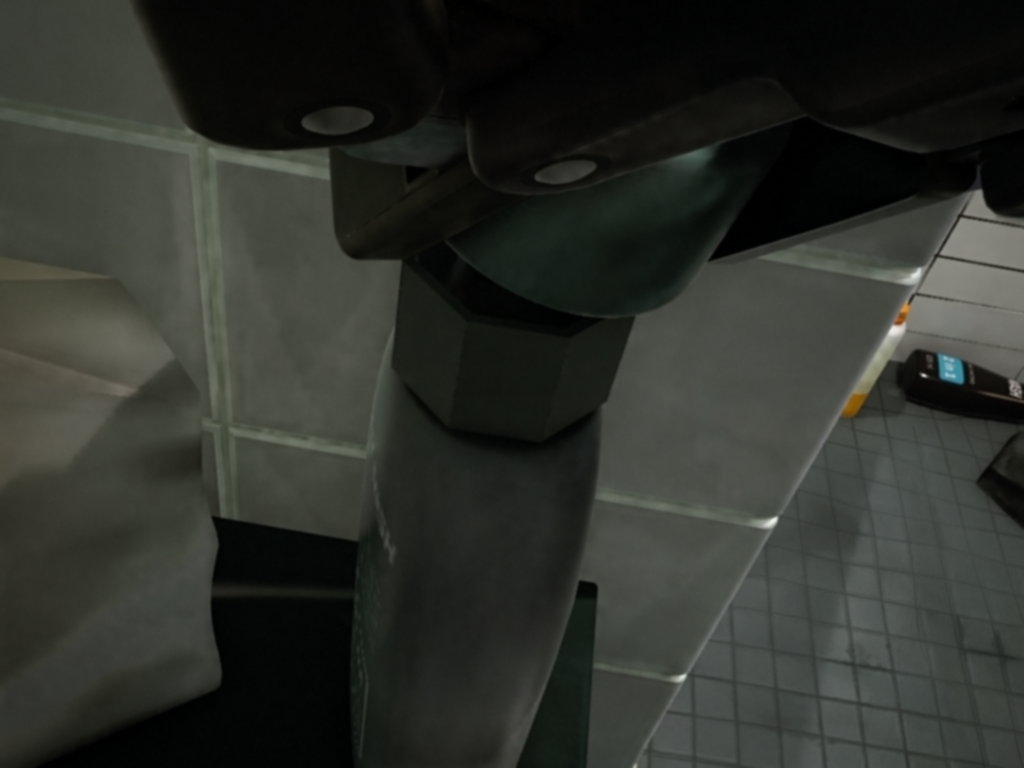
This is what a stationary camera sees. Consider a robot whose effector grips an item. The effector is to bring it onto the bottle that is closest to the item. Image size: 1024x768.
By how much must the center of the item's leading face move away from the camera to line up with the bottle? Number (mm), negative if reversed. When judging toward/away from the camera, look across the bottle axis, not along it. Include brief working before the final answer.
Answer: Leading end at (551, 205), bottle at (524, 246)
Gap along the axis ≈ 11.2 mm
Pushed straight on, it lands at (534, 278)
Its miss has a component of 28.7 px closer to the camera
Scale that way ≈ 5.41 px/mm
Offset = 28.7 / 5.41 = 5.3 mm
Answer: 5.3
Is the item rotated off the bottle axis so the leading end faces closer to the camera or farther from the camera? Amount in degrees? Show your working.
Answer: If it were straight, the item would be seen about 52° from end-on
It's seen about 55° from end-on
Its back end leans 55 - 52 = 3° farther from the camera, so its leading end points closer to the camera
Answer: 3° closer
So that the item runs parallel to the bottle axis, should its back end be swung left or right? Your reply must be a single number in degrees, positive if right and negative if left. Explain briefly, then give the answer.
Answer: Leading end at (551, 205)
10 mm back along its center line: (586, 136)
If it were straight, that would be at (567, 132)
The difference has a component of 19.1 px right
At about 9.39 px/mm, that's 19.1 / 9.39 = 2.0 mm
Its back end leans asin(2.0 / 10) = 12° that way, so its leading end points left
Answer: -12
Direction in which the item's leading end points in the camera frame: [-0.35, 0.63, 0.70]
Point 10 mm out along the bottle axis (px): (537, 182)
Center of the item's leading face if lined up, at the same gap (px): (539, 174)
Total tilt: 12°
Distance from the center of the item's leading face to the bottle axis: 5.7 mm
